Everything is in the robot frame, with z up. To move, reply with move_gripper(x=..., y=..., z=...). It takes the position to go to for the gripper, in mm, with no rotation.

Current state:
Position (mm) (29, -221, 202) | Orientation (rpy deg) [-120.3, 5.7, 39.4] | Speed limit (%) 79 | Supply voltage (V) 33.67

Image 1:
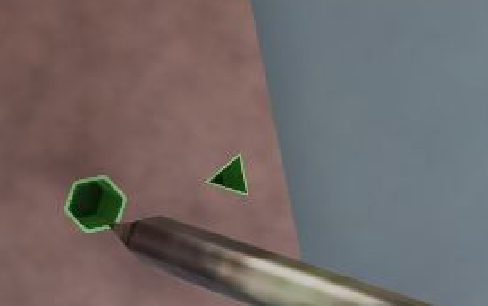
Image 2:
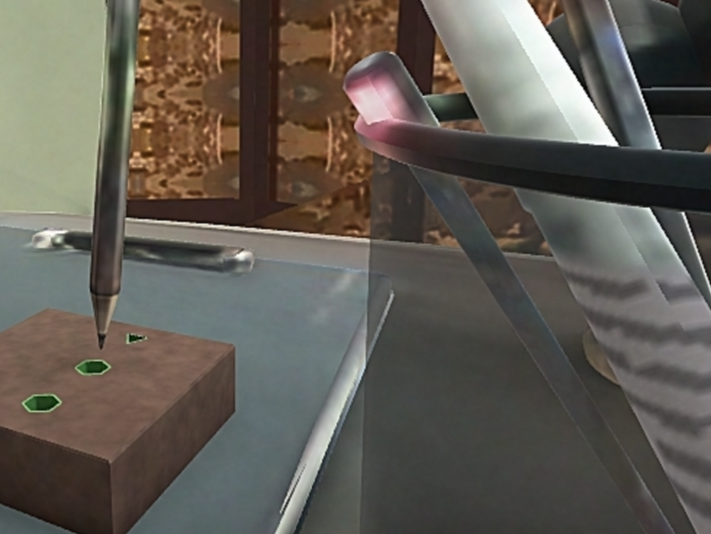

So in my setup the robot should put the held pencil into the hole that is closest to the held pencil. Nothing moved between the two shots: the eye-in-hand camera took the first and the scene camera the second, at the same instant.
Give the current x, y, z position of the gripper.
(29, -221, 202)
